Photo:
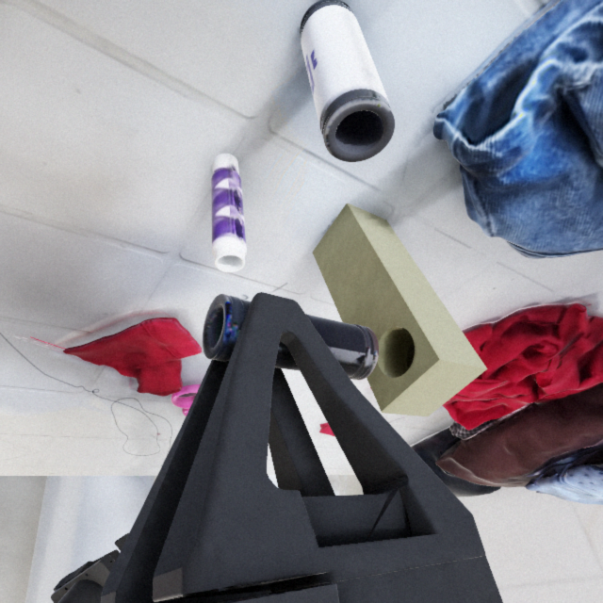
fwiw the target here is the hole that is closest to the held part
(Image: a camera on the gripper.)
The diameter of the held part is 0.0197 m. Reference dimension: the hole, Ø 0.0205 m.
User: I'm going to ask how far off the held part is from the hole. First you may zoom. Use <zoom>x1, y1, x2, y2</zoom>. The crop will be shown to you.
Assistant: <zoom>160, 190, 470, 500</zoom>
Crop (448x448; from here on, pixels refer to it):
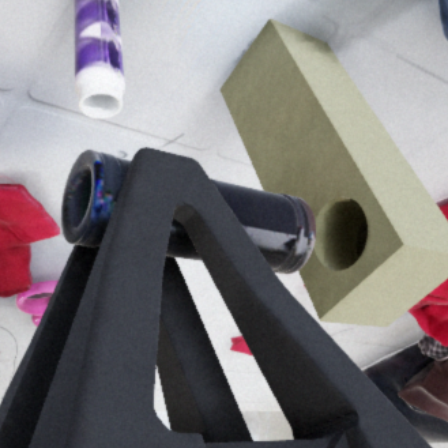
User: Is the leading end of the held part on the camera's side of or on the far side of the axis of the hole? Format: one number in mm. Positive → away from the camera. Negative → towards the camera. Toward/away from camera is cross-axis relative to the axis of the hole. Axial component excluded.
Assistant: -3.5
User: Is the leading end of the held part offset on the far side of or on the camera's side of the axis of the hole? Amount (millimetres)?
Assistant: 3.5 mm to the camera's side
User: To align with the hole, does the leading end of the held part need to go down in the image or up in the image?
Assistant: Up
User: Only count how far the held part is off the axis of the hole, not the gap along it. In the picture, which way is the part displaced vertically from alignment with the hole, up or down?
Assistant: Down
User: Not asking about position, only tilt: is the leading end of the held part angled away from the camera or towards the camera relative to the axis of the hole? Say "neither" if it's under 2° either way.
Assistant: neither
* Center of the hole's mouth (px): [338, 233]
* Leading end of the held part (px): [289, 235]
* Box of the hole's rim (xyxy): [312, 197, 367, 270]
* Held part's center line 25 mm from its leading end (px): [207, 220]
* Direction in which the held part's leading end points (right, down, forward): [0.83, 0.20, 0.51]
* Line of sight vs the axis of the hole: 44°
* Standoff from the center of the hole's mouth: 20.6 mm
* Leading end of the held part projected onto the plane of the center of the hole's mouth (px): [346, 245]
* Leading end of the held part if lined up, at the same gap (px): [282, 222]
